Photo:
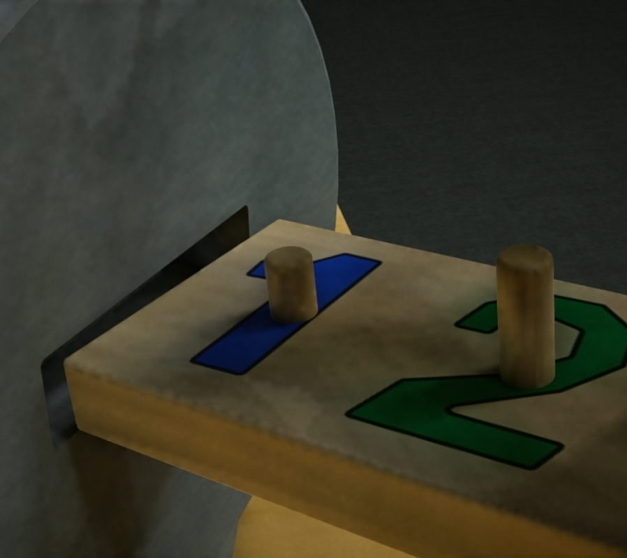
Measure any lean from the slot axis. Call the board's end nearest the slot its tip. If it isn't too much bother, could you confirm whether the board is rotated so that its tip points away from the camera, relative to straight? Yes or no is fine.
Yes
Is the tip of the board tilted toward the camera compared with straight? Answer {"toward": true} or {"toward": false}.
{"toward": false}
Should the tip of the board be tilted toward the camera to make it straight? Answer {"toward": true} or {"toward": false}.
{"toward": true}
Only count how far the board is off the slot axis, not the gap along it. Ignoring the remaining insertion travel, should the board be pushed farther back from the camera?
Yes.
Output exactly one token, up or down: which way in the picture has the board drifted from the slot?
up
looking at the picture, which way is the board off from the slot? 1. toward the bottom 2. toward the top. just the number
2
